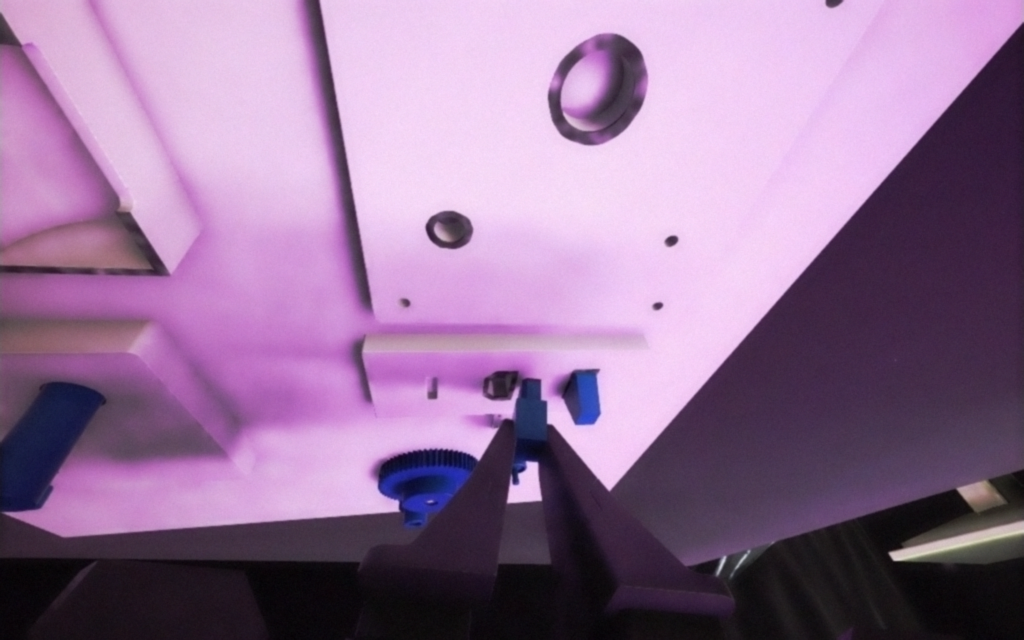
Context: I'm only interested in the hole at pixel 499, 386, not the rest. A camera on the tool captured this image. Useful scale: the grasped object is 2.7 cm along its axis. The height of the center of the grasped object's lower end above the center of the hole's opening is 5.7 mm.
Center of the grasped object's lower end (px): (529, 388)
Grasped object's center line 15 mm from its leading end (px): (527, 421)
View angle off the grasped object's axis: 59 deg
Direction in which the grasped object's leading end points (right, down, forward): [0.06, -0.76, 0.65]
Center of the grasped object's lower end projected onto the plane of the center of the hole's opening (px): (527, 377)

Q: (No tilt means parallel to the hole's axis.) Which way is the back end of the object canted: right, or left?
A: It's canted left.

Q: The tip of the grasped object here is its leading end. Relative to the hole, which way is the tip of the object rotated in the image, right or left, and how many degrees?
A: Right, 10 degrees

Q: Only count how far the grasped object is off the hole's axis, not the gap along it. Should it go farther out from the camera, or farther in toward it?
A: Farther out from the camera, 4.1 mm.

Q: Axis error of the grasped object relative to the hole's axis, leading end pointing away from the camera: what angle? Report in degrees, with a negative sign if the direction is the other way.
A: -1

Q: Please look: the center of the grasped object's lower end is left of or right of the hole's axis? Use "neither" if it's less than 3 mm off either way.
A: Right

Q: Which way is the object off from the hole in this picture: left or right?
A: right
